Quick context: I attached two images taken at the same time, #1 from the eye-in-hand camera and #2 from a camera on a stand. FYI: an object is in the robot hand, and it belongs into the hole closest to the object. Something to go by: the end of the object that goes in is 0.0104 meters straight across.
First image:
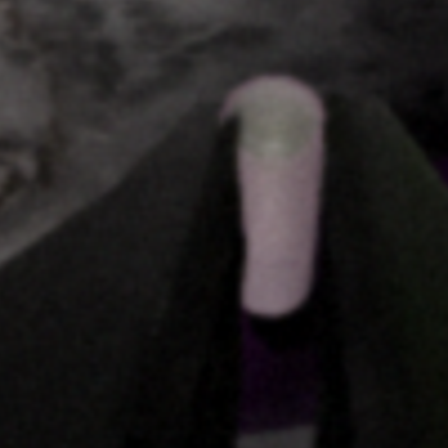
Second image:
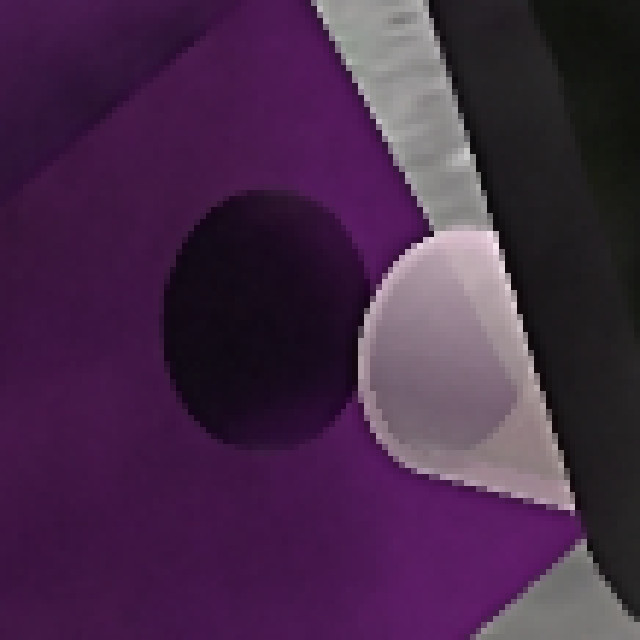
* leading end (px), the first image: (270, 277)
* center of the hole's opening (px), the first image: (288, 309)
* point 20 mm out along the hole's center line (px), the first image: (292, 271)
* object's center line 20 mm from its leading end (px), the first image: (271, 211)
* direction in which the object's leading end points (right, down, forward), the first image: [0.08, 0.54, 0.84]
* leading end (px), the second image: (451, 351)
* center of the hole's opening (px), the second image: (267, 320)
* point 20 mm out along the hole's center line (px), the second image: (561, 338)
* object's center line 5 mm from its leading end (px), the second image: (529, 369)
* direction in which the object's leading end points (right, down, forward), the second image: [-0.67, -0.12, 0.73]
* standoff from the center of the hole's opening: 8.5 mm
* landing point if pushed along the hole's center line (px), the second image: (328, 343)
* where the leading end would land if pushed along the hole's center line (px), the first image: (269, 293)
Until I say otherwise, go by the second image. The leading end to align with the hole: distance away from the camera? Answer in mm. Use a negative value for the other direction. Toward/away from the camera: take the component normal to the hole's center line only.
-3.2
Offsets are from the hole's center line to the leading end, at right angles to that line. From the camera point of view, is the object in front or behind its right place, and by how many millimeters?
Behind, 3.2 mm
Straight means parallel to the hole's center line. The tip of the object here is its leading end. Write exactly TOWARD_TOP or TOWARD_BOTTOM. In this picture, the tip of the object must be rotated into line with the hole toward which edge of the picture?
TOWARD_BOTTOM
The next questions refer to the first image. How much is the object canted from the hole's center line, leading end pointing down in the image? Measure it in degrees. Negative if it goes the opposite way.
7
